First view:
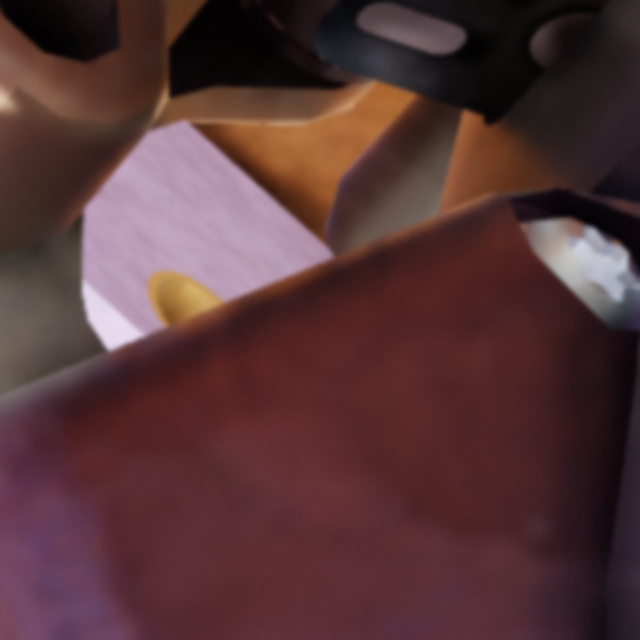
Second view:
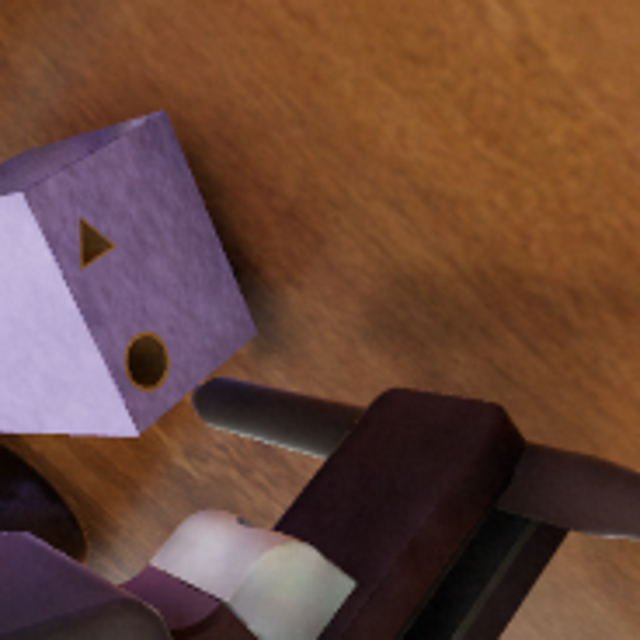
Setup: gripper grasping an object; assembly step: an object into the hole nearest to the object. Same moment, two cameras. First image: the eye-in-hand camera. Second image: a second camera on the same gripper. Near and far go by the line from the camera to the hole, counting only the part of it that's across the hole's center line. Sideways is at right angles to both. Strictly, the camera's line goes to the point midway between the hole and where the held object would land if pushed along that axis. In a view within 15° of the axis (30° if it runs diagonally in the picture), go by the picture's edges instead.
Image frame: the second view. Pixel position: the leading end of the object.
(204, 398)

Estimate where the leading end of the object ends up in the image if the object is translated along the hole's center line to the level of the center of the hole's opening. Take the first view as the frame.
(227, 382)

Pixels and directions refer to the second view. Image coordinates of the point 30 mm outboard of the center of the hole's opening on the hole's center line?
(266, 356)

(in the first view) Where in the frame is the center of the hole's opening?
(200, 320)

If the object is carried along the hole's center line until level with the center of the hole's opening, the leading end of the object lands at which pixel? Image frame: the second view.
(140, 399)

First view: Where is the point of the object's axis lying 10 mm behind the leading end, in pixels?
(417, 173)

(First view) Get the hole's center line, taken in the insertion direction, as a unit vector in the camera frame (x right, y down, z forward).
[-0.60, 0.75, 0.28]

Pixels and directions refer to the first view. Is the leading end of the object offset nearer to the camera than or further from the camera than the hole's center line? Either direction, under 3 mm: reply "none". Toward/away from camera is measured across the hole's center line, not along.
nearer

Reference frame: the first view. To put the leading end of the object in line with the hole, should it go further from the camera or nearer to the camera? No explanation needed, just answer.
further

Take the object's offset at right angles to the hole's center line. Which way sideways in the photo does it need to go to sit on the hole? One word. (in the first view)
left

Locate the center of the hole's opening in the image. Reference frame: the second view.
(147, 361)

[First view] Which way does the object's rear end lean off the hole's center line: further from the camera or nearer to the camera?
nearer

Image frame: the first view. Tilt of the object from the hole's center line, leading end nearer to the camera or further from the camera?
further

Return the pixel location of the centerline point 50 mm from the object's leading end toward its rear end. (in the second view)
(398, 446)

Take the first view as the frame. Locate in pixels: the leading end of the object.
(351, 245)

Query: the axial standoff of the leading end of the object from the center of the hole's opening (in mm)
16.9 mm

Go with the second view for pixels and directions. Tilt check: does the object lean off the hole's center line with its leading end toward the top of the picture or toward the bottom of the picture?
up

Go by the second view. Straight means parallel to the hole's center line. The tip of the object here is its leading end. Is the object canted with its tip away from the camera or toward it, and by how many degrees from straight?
Tip away from the camera, 13.0°

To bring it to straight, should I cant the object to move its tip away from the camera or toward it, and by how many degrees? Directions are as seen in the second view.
Tip toward the camera, 13.0°
